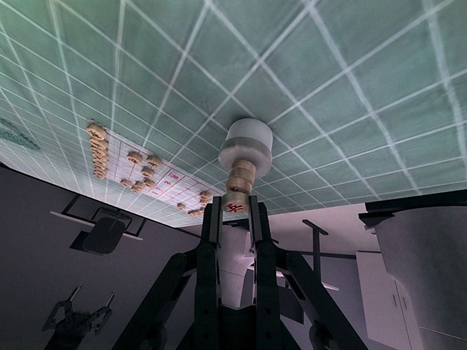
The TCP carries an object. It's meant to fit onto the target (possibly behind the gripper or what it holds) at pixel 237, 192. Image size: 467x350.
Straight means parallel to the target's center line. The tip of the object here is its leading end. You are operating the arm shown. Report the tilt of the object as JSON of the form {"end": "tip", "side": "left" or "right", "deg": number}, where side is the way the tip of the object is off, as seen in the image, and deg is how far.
{"end": "tip", "side": "left", "deg": 14}

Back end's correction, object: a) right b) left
b

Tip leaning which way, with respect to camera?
Away from the camera.

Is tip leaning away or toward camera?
away

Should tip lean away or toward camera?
toward
